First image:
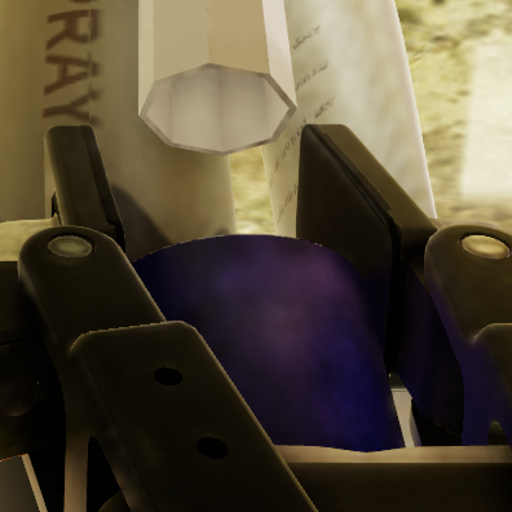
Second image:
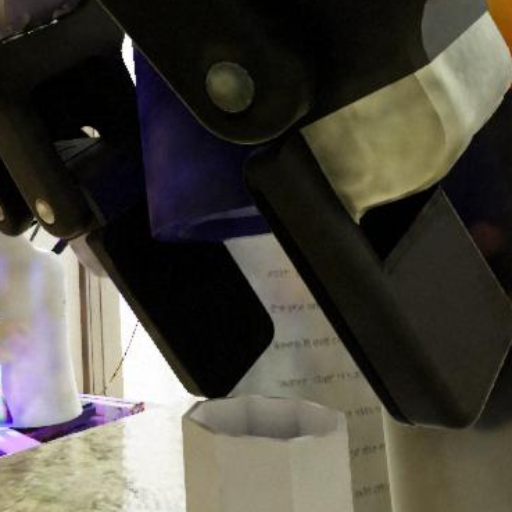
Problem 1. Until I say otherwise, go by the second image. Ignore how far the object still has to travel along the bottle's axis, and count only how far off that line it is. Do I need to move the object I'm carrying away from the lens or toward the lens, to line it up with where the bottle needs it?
I need to move it toward the lens.

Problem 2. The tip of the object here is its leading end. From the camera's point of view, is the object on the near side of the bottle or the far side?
The far side.

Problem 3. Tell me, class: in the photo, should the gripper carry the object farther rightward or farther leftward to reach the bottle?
It should carry it farther leftward.

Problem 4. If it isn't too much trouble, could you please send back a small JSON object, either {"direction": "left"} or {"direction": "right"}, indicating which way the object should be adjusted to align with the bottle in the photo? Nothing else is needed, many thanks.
{"direction": "left"}

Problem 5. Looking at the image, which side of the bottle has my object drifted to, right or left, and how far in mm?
Right, 2 mm

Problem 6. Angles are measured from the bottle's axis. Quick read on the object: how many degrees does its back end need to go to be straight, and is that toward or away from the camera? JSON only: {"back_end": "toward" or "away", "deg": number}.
{"back_end": "toward", "deg": 4}

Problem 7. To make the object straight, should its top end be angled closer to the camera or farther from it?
It should be angled closer to the camera.

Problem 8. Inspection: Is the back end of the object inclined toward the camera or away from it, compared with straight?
The back end is inclined 4° away from the camera.

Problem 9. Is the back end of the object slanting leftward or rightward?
It slants leftward.

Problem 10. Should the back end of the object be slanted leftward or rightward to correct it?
It should be slanted rightward.

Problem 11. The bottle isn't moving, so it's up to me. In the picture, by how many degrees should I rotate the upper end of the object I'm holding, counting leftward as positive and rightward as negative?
-5°
